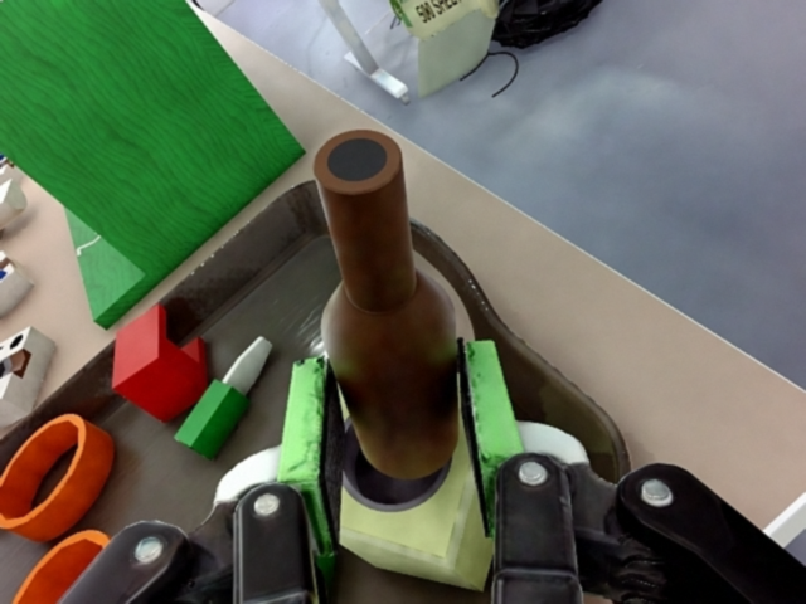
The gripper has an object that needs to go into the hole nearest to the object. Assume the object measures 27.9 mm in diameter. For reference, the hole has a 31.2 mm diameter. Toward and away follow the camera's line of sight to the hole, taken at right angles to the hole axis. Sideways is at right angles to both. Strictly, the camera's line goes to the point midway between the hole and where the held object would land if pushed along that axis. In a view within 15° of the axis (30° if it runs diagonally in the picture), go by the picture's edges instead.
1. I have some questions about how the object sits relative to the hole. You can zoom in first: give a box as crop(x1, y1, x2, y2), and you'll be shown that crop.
crop(200, 240, 560, 600)
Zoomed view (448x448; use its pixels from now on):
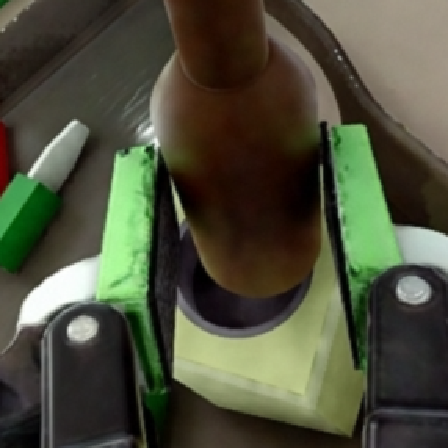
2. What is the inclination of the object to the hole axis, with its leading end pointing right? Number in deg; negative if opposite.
-6
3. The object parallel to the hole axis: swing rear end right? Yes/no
no
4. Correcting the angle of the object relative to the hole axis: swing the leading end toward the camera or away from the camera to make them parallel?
away
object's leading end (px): [259, 236]
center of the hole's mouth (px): [239, 261]
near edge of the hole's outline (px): [270, 320]
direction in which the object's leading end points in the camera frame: [0.08, 0.55, 0.83]
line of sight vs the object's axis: 23 degrees
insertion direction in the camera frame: [0.14, 0.46, 0.88]
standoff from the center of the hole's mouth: 0.013 m
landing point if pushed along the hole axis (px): [266, 252]
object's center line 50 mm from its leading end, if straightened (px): [219, 152]
